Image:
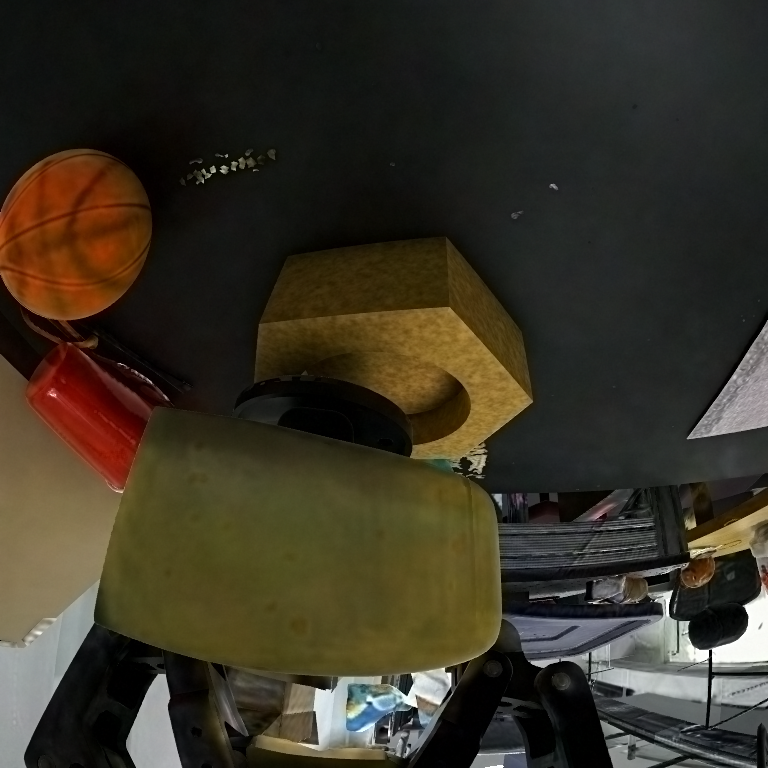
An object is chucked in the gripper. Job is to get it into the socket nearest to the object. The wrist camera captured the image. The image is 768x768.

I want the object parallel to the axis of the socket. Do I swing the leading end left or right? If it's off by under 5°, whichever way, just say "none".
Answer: none
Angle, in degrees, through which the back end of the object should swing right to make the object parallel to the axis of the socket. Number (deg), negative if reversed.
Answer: -1
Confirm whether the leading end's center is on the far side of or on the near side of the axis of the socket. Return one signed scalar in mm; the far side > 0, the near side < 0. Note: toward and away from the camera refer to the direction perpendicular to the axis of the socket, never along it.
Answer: -1
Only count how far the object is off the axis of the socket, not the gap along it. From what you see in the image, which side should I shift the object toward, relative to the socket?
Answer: The right
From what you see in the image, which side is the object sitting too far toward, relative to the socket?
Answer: The left
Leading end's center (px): (322, 427)
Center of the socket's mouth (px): (381, 408)
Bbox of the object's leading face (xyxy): [235, 374, 412, 463]
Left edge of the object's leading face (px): (236, 414)
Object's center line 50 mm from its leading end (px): (302, 557)
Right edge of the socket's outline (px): (466, 420)
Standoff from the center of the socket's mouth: 13 mm
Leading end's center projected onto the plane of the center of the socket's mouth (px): (328, 399)
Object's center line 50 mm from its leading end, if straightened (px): (299, 557)
